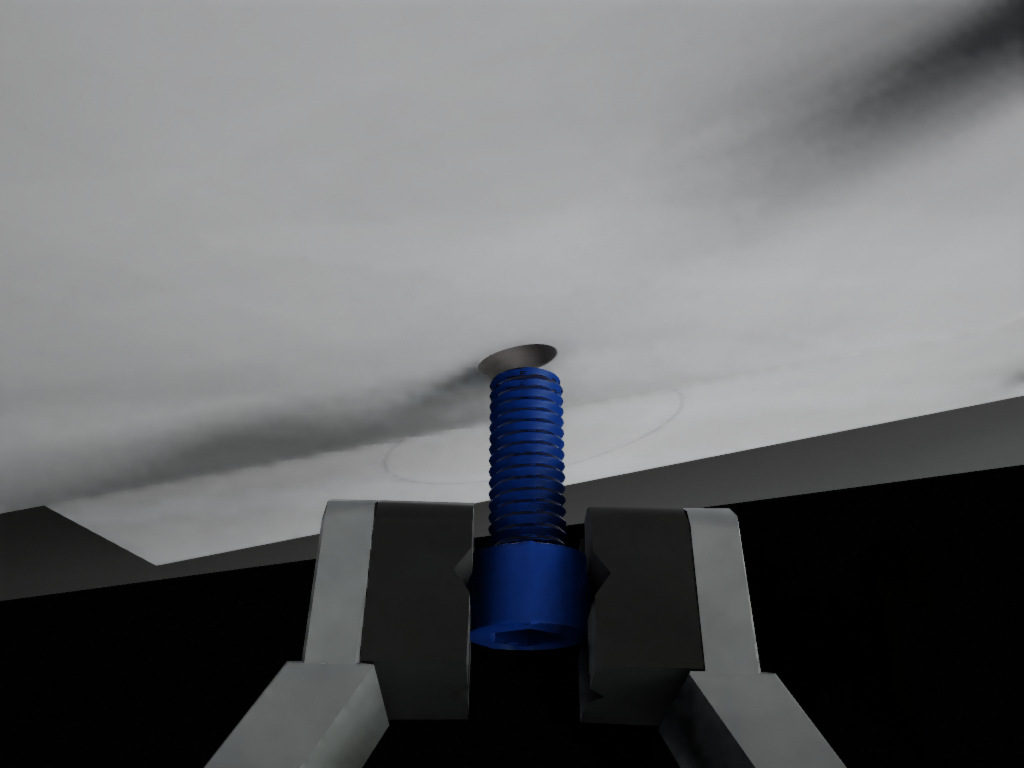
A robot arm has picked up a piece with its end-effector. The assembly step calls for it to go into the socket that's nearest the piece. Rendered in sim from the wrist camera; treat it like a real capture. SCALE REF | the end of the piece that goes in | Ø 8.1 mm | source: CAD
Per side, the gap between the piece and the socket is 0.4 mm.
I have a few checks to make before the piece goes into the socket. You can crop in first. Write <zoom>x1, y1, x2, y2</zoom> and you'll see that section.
<zoom>310, 310, 670, 670</zoom>
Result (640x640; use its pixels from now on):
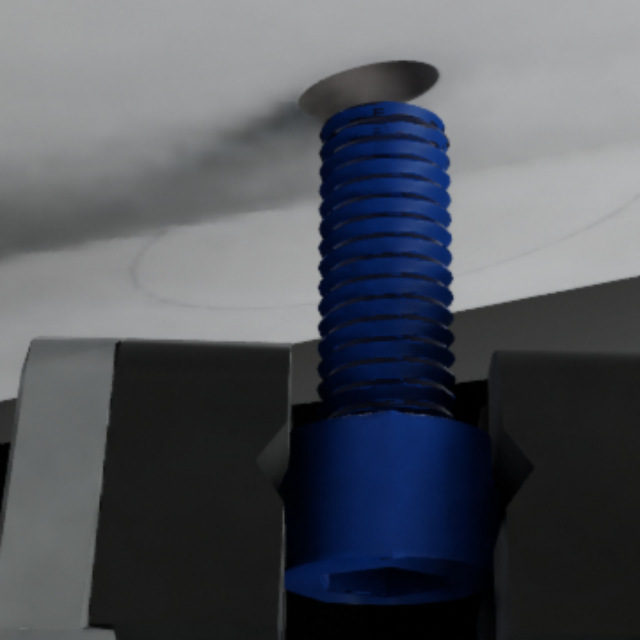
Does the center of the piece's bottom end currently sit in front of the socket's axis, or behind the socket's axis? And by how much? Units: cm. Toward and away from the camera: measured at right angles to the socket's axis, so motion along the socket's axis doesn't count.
0.02 cm in front
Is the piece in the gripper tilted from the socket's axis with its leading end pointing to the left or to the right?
right
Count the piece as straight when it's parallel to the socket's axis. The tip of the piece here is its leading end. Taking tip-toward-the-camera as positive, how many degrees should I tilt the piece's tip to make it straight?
9 degrees
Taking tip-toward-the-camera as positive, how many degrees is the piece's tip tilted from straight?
-9 degrees
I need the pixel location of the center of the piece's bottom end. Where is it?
(384, 131)
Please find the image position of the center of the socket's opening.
(368, 91)
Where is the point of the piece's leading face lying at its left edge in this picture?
(320, 134)
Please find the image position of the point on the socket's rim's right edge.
(437, 76)
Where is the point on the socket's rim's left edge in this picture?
(300, 107)
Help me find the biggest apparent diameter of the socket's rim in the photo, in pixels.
140
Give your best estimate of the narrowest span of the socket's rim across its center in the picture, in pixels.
47
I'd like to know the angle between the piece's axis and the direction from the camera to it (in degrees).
63
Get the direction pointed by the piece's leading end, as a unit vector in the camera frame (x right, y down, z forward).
[0.00, -0.89, 0.45]
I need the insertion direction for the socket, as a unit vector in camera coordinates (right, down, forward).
[-0.21, -0.93, 0.32]
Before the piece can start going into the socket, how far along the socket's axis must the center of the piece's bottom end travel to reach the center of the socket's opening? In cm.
0.29 cm
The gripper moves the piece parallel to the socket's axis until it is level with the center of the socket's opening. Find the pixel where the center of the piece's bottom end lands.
(374, 89)
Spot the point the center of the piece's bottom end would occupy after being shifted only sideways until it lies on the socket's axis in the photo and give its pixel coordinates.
(378, 134)
